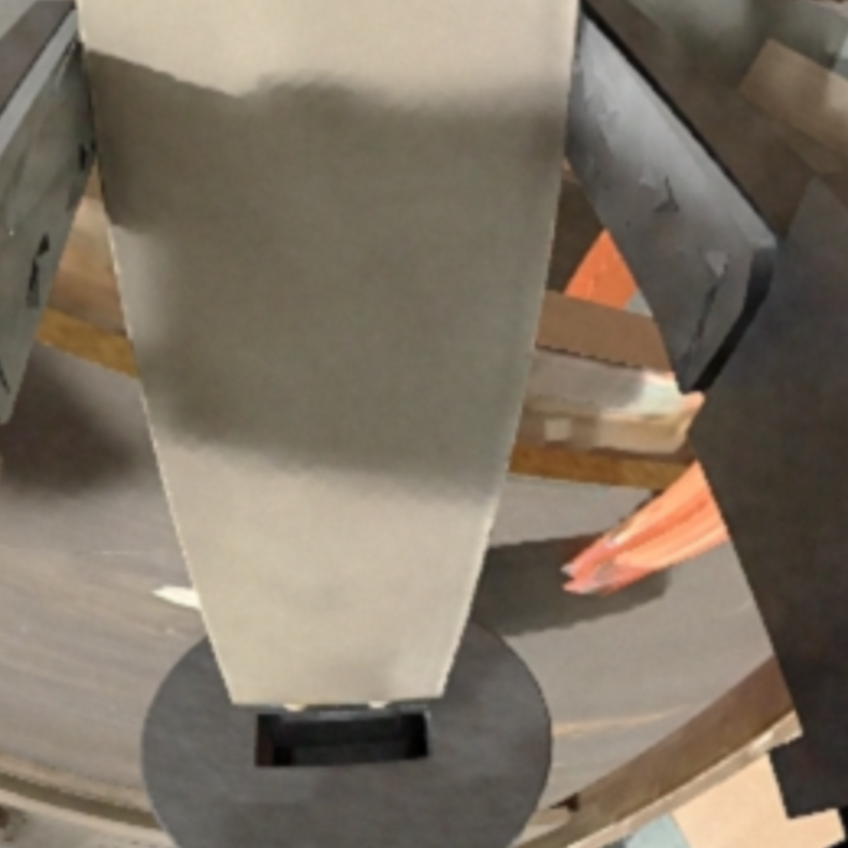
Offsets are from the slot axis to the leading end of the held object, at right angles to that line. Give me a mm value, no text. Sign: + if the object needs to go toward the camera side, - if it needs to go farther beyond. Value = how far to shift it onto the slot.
-5.4

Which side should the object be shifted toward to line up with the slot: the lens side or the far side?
the far side

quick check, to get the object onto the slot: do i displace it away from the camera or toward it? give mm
away from the camera, 5.4 mm

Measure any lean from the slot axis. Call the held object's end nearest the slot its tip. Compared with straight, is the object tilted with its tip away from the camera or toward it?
It's tilted with its tip away from the camera.

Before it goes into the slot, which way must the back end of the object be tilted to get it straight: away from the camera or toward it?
The back end must be tilted 5° away from the camera.

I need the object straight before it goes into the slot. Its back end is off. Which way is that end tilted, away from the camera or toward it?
Toward the camera.

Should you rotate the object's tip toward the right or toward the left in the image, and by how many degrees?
Toward the right, 4°

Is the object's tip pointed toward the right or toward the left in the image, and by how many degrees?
Toward the left, 4°

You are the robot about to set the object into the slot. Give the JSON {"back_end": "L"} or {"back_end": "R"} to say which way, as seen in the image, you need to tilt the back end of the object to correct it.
{"back_end": "L"}
